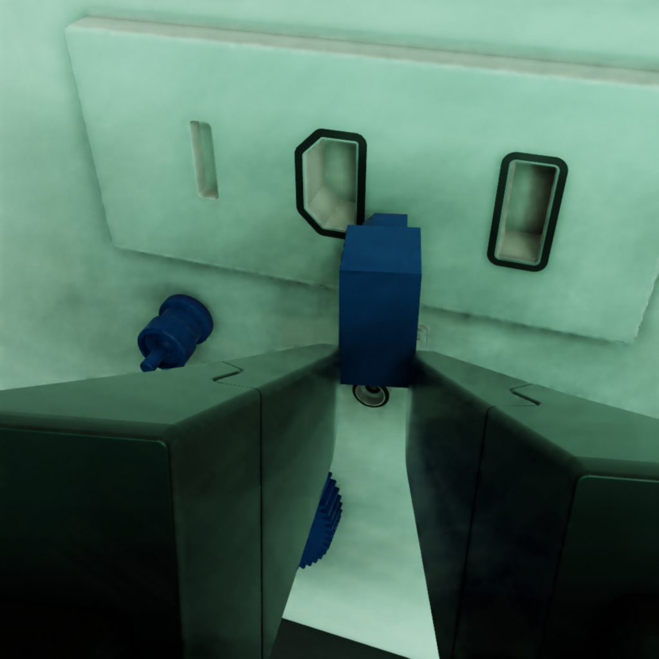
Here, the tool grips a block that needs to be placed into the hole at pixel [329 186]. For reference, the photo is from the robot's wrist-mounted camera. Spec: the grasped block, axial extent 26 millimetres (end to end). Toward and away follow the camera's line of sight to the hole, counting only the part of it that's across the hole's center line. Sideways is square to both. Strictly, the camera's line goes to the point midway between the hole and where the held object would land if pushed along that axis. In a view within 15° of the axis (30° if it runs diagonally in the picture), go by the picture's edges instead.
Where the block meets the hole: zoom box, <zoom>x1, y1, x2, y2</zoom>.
<zoom>240, 110, 520, 390</zoom>
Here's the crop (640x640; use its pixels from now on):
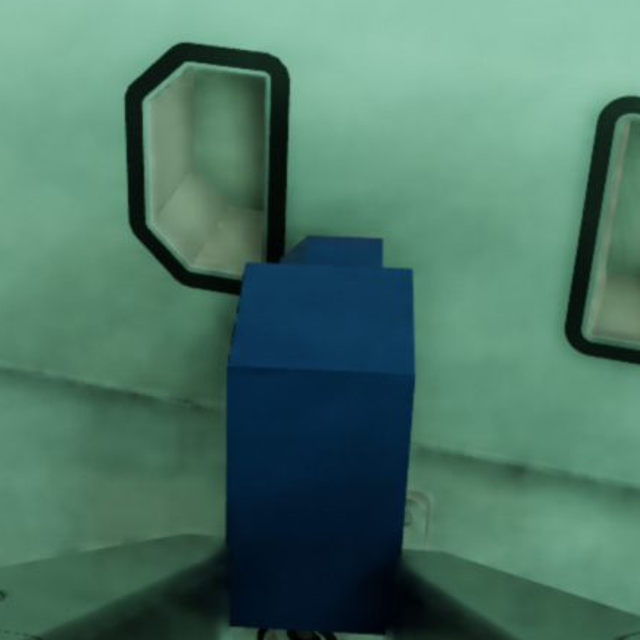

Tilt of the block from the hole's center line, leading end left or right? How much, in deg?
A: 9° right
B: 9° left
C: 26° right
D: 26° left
B

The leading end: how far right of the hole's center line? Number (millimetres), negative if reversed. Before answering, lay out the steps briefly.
Leading end at [327, 331], hole at [205, 173]
Gap along the axis ≈ 9.8 mm
Pushed straight in, it lands at [357, 272]
Its miss has a component of 181.5 px right
Scale that way ≈ 11.75 px/mm
Offset = 181.5 / 11.75 = 15.4 mm
Final answer: 15.4

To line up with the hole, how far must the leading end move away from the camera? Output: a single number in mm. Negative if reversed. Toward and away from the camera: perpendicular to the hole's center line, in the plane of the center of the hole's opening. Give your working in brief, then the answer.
Leading end at [327, 331], hole at [205, 173]
Gap along the axis ≈ 9.8 mm
Pushed straight in, it lands at [357, 272]
Its miss has a component of 3.9 px away from the camera
Scale that way ≈ 10.08 px/mm
Offset = 3.9 / 10.08 = 0.4 mm
Final answer: -0.4

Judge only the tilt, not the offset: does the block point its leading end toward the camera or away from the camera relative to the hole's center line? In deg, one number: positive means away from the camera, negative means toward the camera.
11
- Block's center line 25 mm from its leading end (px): [315, 498]
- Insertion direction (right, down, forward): [0.32, -0.59, 0.74]
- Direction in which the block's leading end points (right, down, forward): [0.10, -0.54, 0.83]
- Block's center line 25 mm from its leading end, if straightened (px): [234, 514]
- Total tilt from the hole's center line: 14°
